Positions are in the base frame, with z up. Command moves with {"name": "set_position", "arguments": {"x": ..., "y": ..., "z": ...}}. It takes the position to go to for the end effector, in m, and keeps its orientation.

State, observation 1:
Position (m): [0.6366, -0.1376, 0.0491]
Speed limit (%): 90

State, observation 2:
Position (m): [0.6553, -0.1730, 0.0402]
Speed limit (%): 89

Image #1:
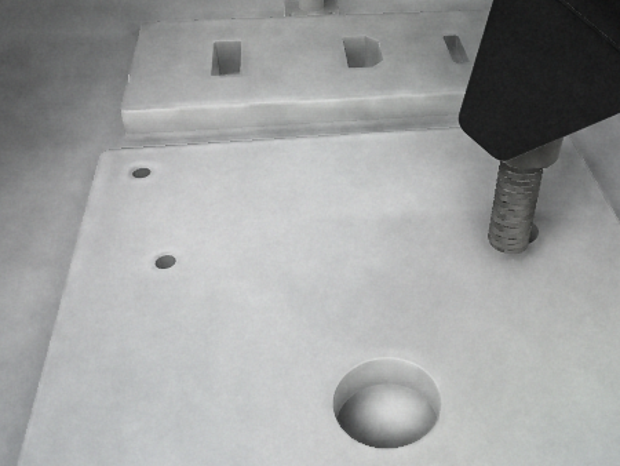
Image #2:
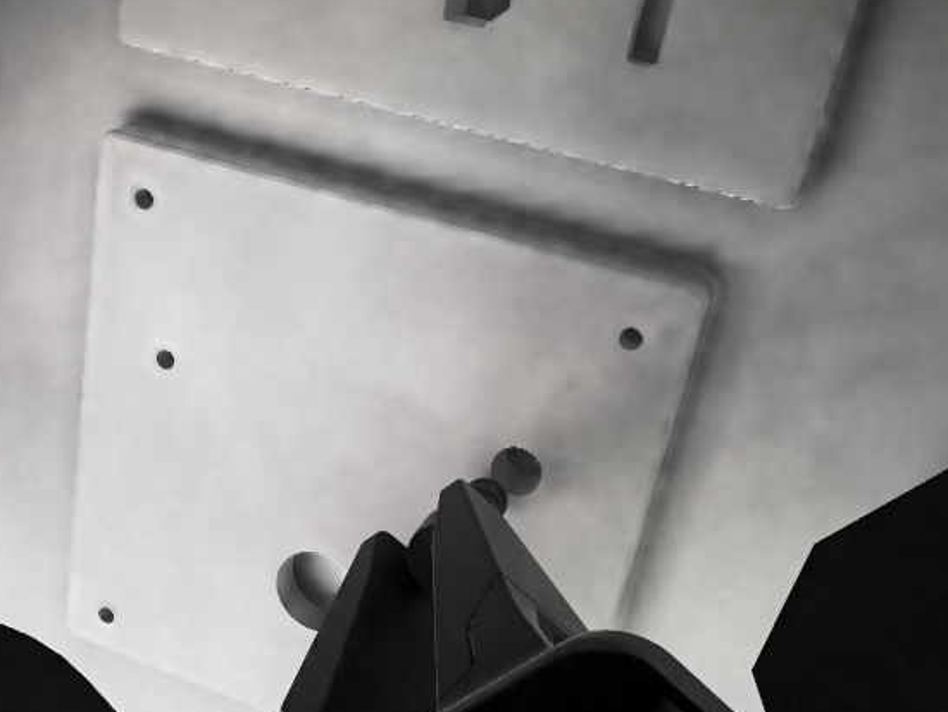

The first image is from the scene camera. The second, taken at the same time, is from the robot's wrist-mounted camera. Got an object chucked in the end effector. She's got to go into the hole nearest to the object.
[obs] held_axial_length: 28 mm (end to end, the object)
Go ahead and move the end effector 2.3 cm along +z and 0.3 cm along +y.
{"name": "set_position", "arguments": {"x": 0.6553, "y": -0.1700, "z": 0.0632}}
